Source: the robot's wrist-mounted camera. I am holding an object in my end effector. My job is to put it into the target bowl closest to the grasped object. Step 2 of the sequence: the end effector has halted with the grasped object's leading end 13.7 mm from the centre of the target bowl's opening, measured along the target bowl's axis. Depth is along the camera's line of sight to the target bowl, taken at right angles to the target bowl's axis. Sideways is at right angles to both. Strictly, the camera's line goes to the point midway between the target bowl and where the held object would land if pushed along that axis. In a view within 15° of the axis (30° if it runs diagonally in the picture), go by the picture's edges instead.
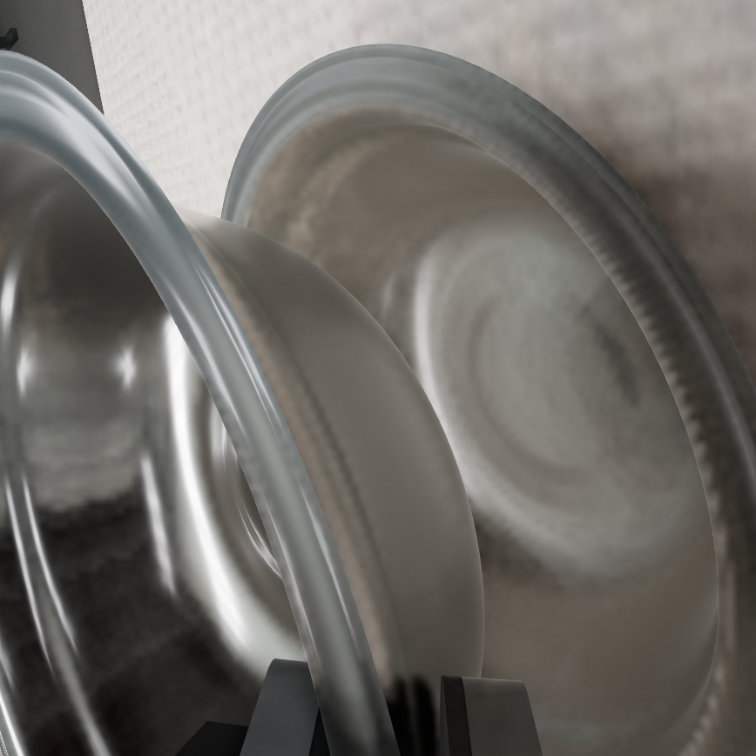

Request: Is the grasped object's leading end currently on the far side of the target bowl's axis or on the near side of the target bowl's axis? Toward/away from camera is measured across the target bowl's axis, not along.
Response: far side
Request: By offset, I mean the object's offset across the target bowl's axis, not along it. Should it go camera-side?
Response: Yes.
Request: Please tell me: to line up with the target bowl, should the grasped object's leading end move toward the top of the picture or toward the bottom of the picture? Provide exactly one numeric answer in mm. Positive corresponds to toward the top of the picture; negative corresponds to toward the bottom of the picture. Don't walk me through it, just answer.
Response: 0.9
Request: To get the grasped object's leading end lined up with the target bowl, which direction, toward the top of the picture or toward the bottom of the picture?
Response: up
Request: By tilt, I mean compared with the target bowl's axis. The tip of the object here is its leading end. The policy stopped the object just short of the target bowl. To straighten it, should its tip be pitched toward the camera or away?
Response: Its tip should be pitched toward the camera.
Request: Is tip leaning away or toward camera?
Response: away
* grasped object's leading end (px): (298, 485)
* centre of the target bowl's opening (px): (375, 448)
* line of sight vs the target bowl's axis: 59 deg
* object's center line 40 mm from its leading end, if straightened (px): (63, 580)
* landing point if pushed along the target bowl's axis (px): (361, 459)
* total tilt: 11 deg
